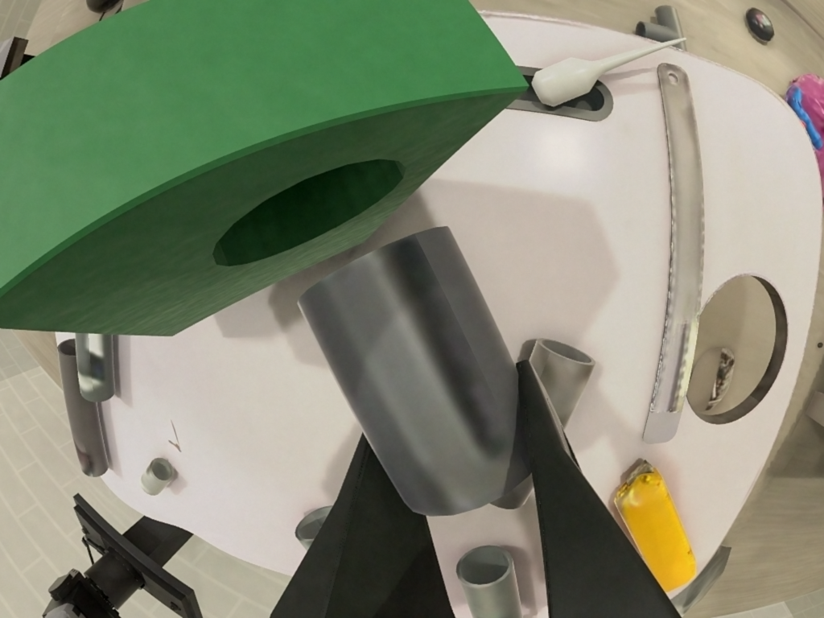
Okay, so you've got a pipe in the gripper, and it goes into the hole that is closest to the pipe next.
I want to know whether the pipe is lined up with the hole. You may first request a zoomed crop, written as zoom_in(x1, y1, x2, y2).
zoom_in(60, 70, 540, 550)
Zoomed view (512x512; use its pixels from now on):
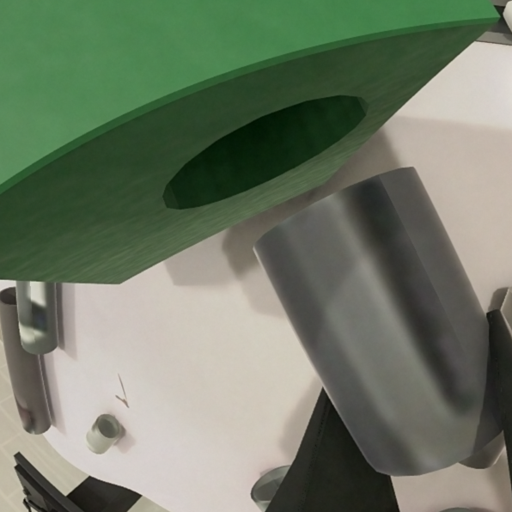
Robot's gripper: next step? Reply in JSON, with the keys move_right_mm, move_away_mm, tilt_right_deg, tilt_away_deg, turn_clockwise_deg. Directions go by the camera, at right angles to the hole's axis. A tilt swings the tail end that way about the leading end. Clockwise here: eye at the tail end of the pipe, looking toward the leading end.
{"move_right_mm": -8.3, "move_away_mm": -8.4, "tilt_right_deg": 0, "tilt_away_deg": 5, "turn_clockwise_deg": 0}
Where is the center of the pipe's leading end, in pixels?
[335, 209]
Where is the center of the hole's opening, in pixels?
[267, 157]
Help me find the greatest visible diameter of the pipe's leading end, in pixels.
181
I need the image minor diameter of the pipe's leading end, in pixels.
26
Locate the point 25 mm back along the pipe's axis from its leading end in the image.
[384, 308]
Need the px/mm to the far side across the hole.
1.2
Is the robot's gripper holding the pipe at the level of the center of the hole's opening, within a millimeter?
No
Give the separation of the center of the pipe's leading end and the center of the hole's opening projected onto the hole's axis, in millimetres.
15.8
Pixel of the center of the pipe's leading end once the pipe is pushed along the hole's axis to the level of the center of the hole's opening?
[305, 148]
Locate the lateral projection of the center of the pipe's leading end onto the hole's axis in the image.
[299, 225]
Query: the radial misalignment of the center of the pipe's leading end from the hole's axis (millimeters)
11.8
